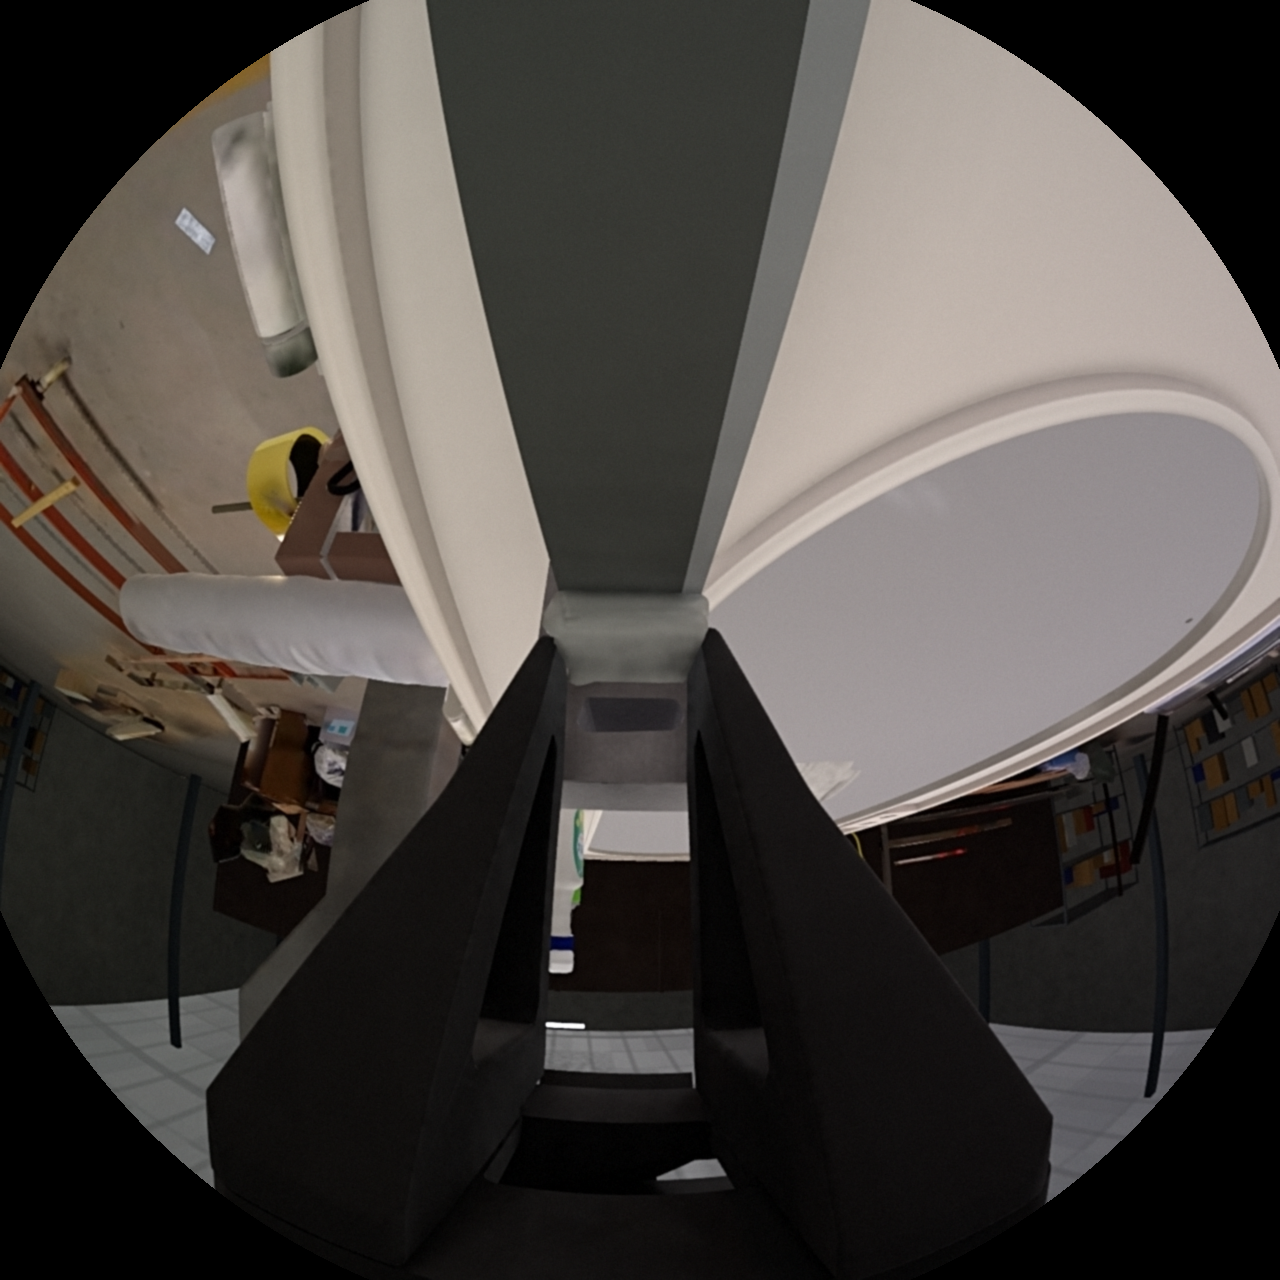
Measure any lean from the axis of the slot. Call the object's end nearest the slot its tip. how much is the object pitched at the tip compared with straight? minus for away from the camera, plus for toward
-10°

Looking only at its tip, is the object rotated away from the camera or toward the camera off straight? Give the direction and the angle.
Away from the camera, 10°

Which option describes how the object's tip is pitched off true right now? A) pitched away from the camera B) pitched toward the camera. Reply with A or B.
A
